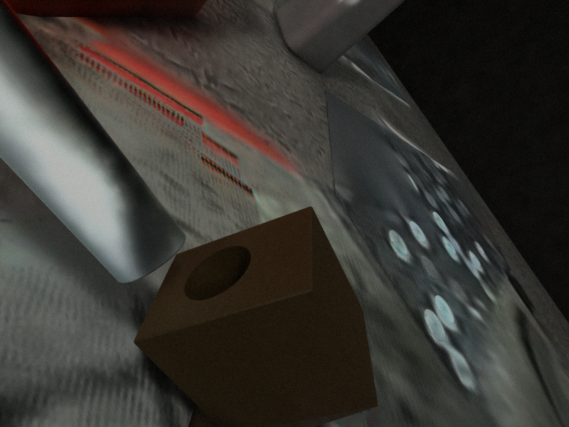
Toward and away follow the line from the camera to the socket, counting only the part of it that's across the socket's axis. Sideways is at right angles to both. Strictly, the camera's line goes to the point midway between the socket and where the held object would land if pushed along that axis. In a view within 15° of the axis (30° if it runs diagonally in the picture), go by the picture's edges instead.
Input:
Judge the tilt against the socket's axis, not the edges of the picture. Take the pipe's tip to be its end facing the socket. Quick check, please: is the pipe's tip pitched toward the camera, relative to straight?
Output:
Yes
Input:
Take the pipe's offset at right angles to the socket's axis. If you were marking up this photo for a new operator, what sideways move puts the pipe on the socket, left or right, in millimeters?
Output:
Right, 12 mm
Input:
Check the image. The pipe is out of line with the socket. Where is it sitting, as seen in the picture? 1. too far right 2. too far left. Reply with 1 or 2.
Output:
2
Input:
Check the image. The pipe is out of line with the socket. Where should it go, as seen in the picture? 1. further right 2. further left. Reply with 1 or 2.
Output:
1
